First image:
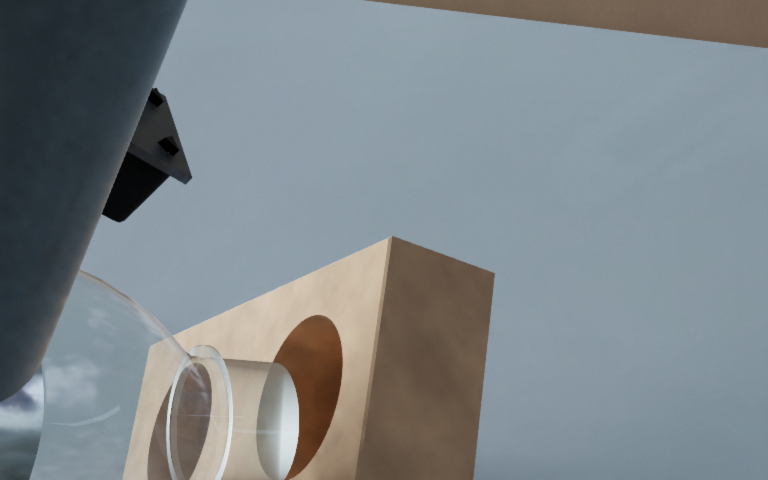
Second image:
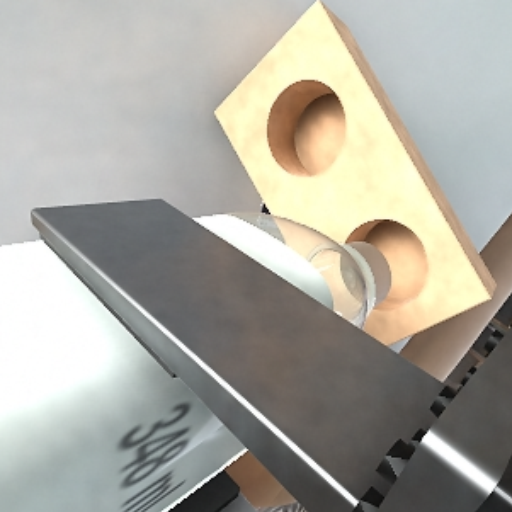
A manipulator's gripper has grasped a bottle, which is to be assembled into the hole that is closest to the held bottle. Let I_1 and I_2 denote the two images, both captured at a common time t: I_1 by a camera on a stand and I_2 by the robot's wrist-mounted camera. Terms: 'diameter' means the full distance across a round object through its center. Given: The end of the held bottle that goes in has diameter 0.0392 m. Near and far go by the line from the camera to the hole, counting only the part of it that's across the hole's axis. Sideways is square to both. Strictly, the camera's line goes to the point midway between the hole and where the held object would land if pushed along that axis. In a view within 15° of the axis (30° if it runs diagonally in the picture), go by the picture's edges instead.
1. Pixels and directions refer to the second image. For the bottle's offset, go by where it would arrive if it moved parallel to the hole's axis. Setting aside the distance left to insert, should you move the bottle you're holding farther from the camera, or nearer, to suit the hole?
Nearer
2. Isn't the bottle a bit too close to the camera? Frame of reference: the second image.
No
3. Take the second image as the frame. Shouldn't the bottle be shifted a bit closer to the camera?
Yes
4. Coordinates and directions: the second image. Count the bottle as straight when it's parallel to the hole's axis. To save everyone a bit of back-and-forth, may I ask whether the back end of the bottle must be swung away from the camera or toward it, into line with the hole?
Toward
